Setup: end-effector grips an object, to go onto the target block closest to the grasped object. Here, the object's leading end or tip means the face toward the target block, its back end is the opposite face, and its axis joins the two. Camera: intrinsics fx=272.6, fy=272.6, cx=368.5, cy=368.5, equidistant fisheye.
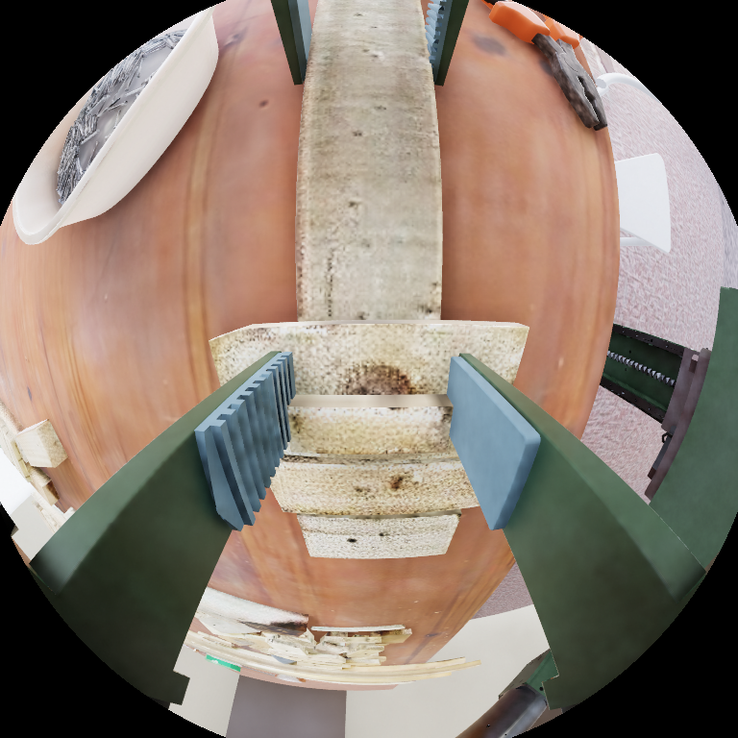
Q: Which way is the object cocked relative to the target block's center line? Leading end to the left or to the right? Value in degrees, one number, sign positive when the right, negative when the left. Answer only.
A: 0
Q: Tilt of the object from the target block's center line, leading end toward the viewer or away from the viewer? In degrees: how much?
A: 1 deg toward
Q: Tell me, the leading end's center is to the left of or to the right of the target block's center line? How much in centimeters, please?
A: 0.00 cm
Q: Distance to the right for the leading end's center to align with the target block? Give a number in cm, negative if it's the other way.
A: 0.00
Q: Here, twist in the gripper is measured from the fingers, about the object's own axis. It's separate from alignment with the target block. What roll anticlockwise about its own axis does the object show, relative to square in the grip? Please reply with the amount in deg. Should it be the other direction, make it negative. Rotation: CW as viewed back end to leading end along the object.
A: 1
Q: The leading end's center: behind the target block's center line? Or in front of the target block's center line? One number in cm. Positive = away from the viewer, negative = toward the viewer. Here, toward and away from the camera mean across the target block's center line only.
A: 0.50
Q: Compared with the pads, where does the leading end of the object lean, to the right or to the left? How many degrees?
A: 0 deg
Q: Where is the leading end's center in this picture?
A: (369, 417)
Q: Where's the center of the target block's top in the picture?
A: (369, 401)
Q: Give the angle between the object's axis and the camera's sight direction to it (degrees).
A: 29
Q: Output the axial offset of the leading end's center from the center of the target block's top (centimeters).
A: 0.16
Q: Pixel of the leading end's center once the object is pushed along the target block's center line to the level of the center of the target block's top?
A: (369, 415)
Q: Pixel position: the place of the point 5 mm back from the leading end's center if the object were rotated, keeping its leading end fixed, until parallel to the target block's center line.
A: (369, 425)
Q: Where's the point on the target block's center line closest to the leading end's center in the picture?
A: (369, 403)
